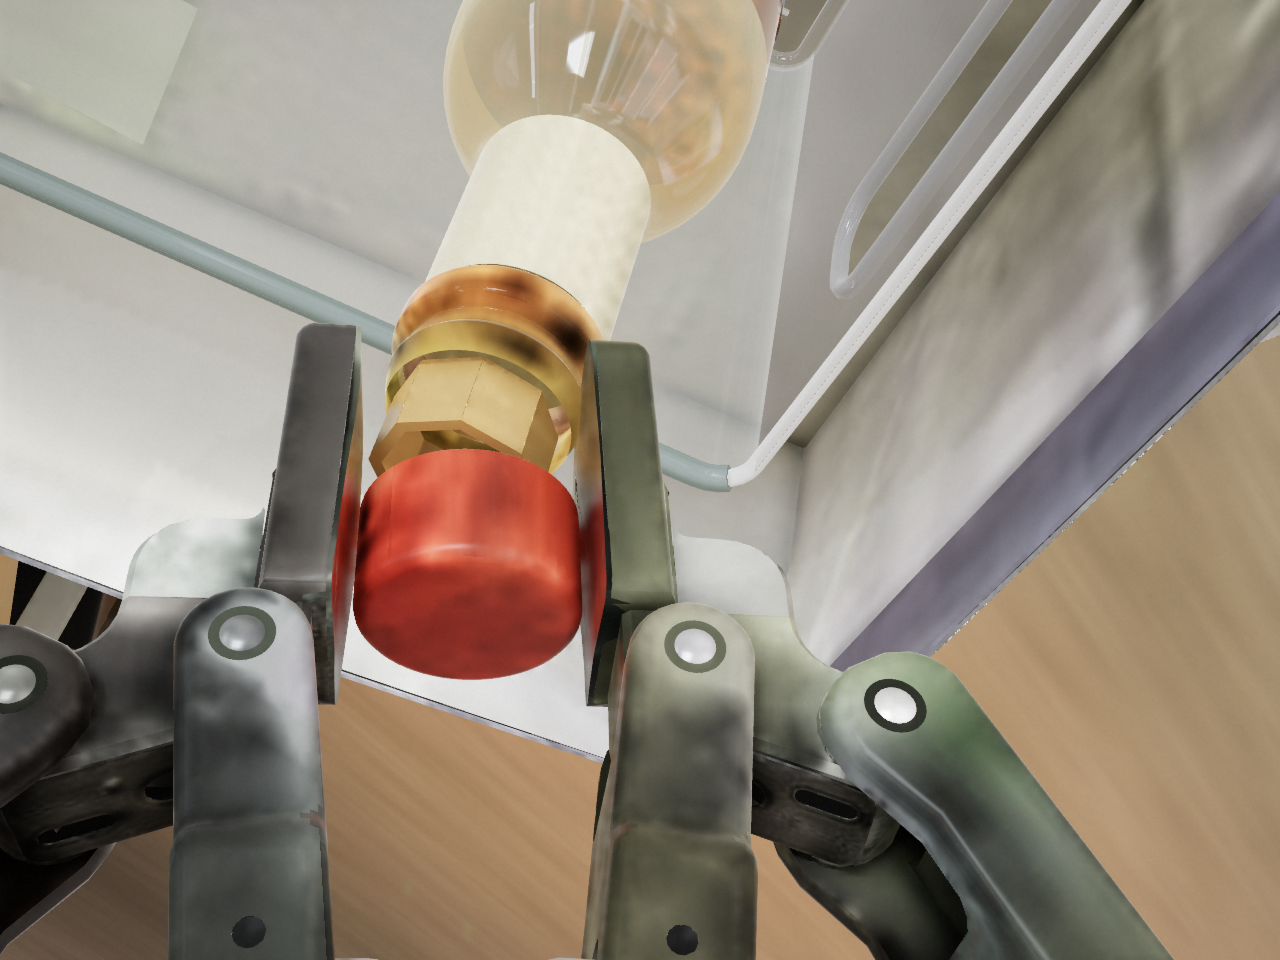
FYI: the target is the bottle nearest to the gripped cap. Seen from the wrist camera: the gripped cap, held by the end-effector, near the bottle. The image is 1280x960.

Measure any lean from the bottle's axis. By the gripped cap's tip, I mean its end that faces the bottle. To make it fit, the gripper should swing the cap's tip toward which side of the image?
Right
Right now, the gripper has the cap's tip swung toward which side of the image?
Left
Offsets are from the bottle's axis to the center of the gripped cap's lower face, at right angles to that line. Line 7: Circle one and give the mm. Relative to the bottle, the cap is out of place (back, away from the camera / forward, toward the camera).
Back, away from the camera, 1.1 mm
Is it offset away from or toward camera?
Away
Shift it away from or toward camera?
Toward
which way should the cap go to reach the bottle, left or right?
left
